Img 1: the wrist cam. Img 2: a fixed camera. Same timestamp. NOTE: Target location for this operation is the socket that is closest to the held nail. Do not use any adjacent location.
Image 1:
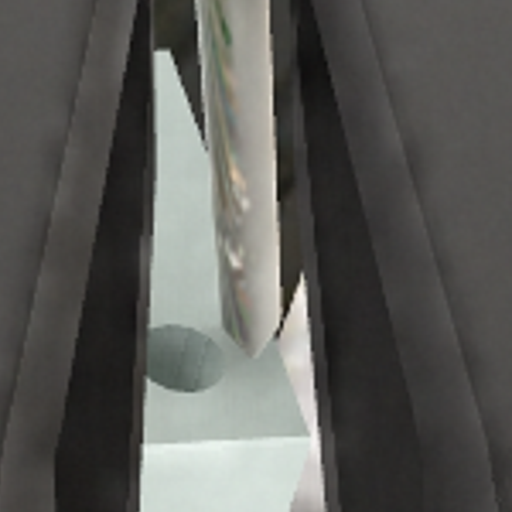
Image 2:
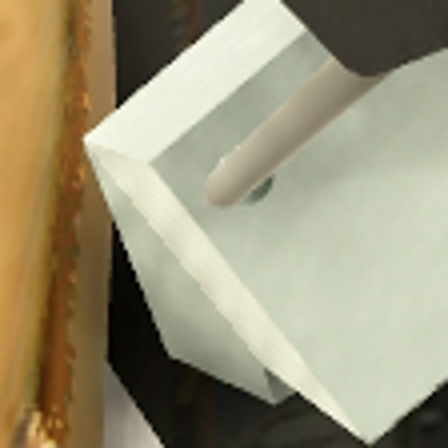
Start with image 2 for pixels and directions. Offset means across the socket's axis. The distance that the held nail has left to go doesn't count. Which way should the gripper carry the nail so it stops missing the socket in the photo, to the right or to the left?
It should carry it to the right.
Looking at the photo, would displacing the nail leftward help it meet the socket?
No
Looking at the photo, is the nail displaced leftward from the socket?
Yes
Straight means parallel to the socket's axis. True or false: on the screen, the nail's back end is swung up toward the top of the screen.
True
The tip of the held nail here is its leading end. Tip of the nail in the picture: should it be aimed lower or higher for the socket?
higher
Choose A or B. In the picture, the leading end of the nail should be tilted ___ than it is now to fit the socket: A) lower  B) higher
B
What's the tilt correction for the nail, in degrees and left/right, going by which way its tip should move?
6° right
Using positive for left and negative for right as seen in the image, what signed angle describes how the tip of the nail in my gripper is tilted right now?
6°
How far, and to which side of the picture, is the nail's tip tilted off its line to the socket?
6° to the left
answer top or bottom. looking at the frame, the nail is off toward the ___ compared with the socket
bottom
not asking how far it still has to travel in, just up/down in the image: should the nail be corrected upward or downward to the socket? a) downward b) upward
b
